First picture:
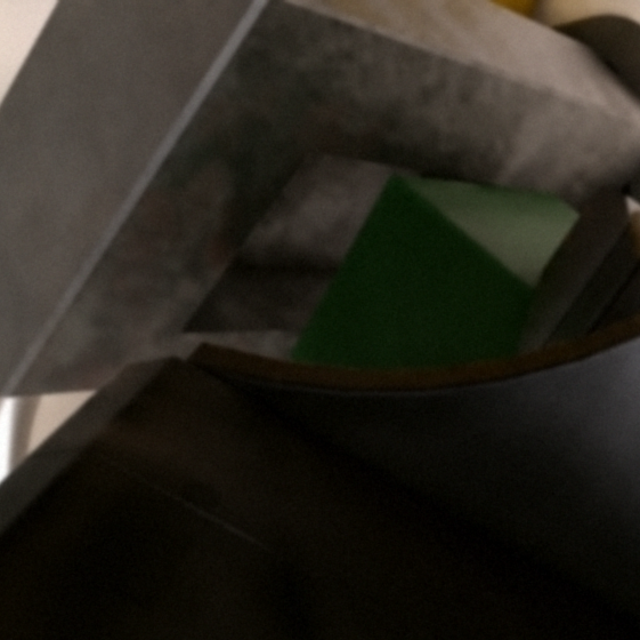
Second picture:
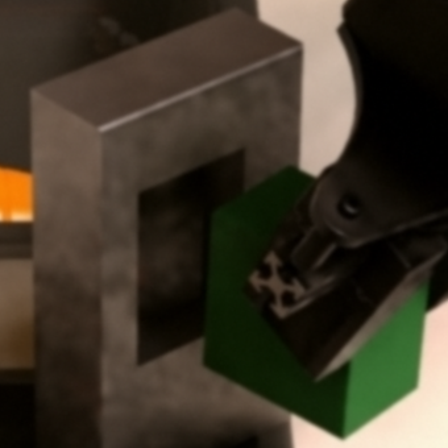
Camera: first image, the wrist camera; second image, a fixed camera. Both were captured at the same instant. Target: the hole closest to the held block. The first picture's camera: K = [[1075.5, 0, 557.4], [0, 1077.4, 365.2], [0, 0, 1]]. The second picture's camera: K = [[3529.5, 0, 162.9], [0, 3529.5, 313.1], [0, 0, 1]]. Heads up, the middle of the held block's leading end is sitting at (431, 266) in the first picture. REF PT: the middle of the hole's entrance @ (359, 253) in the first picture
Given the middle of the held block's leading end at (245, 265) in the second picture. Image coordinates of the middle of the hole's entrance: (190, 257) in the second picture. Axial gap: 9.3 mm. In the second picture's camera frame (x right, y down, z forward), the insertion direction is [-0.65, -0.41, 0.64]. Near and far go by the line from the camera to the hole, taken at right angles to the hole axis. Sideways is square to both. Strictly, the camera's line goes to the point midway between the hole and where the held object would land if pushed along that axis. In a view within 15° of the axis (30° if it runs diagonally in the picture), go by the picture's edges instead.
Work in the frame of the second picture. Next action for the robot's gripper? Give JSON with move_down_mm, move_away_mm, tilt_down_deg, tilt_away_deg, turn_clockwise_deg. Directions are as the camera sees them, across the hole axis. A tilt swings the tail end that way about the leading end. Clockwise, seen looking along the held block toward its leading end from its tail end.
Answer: {"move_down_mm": 4.6, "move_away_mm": -5.3, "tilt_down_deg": 4, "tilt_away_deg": -9, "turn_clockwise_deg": 0}
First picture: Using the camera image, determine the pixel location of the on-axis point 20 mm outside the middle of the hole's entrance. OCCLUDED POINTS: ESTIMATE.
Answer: (446, 364)
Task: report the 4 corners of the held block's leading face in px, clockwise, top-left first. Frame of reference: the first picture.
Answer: (390, 172), (550, 190), (460, 334), (286, 357)
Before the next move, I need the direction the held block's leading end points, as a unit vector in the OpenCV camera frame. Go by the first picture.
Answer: [-0.73, -0.62, 0.30]
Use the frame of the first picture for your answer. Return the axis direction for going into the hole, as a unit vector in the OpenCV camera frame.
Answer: [-0.61, -0.74, 0.29]
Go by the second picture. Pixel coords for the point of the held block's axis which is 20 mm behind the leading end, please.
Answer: (320, 303)
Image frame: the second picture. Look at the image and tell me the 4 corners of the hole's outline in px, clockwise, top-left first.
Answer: (137, 193), (245, 147), (241, 319), (137, 367)
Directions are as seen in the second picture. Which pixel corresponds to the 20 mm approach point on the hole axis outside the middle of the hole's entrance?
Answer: (254, 296)
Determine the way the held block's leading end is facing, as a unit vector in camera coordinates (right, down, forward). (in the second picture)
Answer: [-0.76, -0.40, 0.51]
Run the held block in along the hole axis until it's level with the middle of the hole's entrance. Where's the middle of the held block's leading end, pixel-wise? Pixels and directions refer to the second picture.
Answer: (215, 247)
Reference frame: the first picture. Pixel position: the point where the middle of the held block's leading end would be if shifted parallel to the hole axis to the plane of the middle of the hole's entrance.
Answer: (389, 215)
